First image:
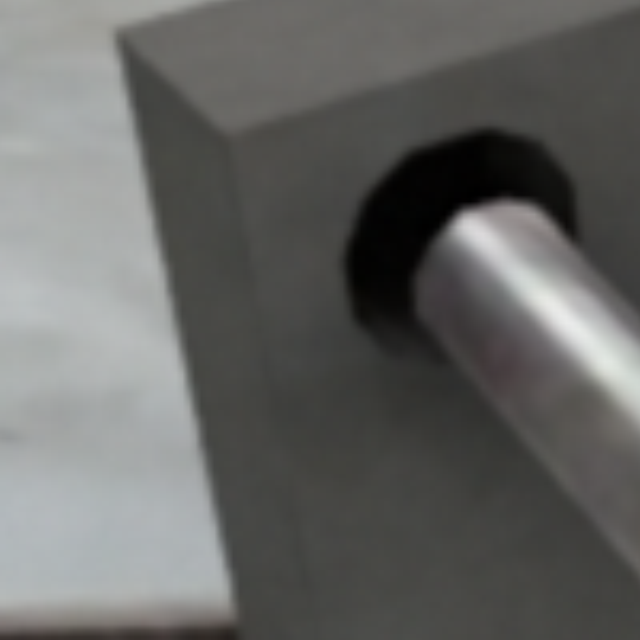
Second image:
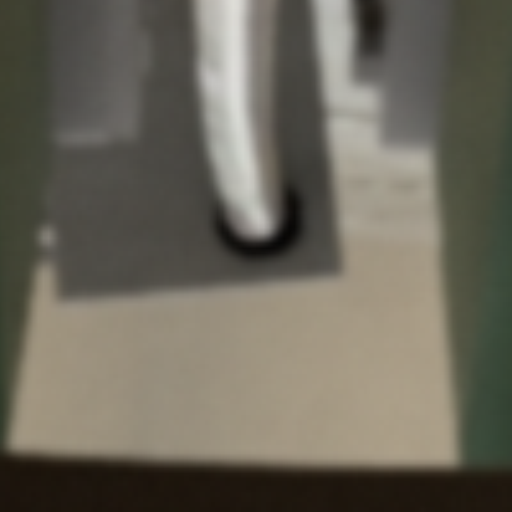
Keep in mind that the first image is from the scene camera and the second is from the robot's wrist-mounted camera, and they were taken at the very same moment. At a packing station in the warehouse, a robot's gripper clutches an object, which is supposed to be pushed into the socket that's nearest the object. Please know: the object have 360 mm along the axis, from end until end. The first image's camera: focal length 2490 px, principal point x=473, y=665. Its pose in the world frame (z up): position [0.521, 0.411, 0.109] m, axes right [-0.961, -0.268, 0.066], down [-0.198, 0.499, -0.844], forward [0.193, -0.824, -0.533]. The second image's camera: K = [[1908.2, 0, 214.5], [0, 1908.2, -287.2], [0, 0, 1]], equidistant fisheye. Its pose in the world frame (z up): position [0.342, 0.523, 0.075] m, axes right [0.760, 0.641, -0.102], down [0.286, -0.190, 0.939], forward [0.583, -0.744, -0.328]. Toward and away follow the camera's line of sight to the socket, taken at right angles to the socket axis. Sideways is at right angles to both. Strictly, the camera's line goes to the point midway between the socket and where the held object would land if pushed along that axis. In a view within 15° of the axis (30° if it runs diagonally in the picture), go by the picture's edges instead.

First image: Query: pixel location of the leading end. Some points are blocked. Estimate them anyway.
x=484, y=270
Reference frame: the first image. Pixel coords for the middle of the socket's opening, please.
x=463, y=249
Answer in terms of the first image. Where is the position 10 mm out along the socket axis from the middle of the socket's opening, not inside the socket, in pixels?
x=542, y=317
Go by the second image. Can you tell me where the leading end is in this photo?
x=255, y=211
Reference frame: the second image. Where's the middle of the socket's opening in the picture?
x=259, y=216
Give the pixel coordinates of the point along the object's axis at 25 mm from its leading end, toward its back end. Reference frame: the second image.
x=257, y=168
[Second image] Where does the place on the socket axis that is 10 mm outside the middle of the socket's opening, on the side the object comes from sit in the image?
x=258, y=211
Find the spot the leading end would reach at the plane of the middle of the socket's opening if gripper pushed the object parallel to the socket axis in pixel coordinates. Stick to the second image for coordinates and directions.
x=255, y=211
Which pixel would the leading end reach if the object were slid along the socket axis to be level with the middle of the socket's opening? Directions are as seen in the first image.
x=473, y=260
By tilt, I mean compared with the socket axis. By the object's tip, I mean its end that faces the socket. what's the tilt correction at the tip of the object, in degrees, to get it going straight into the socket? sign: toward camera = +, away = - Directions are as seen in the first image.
-7°
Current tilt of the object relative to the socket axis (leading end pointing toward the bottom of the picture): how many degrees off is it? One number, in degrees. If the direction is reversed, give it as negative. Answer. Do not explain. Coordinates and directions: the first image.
-8
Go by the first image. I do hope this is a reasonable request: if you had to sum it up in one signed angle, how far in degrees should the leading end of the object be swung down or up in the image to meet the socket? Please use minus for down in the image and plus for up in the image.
-8°
